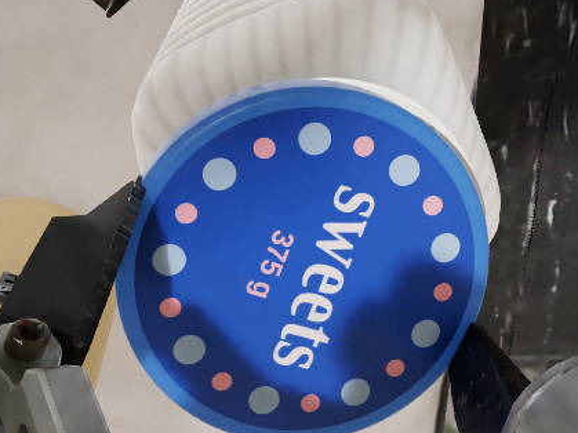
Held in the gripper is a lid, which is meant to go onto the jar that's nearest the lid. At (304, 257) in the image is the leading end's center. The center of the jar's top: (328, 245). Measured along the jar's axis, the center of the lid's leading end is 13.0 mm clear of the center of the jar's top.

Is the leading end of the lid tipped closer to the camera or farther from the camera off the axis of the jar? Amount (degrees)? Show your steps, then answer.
Leading end at (304, 257)
10 mm back along its center line: (310, 272)
If it were straight, that would be at (304, 281)
The difference has a component of 8.2 px closer to the camera
At about 3.5 px/mm, that's 8.2 / 3.5 = 2.3 mm
Its back end leans asin(2.3 / 10) = 13° that way, so its leading end points farther from the camera
Final answer: farther, 13°

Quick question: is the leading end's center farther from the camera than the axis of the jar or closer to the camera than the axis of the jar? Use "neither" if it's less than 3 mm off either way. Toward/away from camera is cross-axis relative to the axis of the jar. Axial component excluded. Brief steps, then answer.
Leading end at (304, 257), jar at (328, 245)
Gap along the axis ≈ 13.0 mm
Pushed straight on, it lands at (304, 228)
Its miss has a component of 17.1 px closer to the camera
Scale that way ≈ 3.17 px/mm
Offset = 17.1 / 3.17 = 5.4 mm
Final answer: closer

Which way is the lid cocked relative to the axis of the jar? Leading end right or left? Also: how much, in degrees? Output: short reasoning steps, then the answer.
Leading end at (304, 257)
10 mm back along its center line: (310, 272)
If it were straight, that would be at (304, 281)
The difference has a component of 6.2 px right
At about 4.29 px/mm, that's 6.2 / 4.29 = 1.4 mm
Its back end leans asin(1.4 / 10) = 8° that way, so its leading end points left
Final answer: left, 8°
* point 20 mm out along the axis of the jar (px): (331, 291)
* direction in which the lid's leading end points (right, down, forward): [-0.19, -0.22, 0.96]
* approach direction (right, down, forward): [-0.05, -0.45, 0.89]
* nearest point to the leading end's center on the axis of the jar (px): (330, 274)
